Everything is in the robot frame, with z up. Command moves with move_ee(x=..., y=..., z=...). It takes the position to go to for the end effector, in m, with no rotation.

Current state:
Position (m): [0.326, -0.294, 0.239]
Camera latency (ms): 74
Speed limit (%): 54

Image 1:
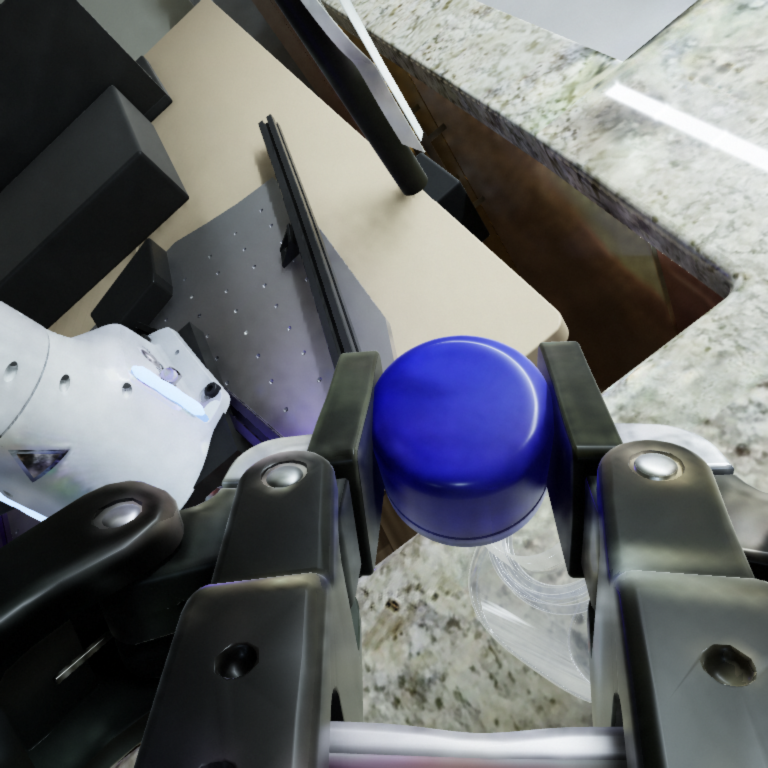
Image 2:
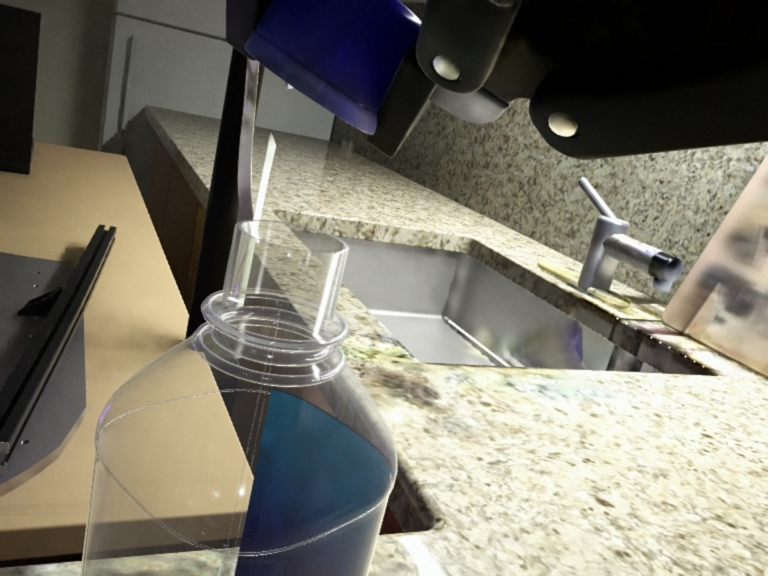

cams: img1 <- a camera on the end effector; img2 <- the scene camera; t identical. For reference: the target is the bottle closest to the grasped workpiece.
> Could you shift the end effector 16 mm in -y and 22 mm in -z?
move_ee(x=0.326, y=-0.310, z=0.217)
